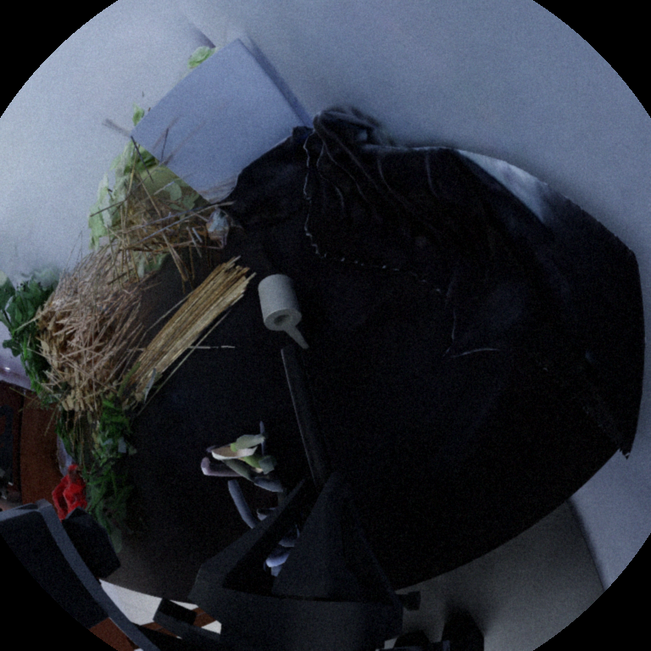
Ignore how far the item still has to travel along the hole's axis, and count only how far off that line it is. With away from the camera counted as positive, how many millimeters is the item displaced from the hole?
2.0 mm
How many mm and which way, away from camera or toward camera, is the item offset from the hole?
2.0 mm away from the camera.
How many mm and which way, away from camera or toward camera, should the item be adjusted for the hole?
2.0 mm toward the camera.
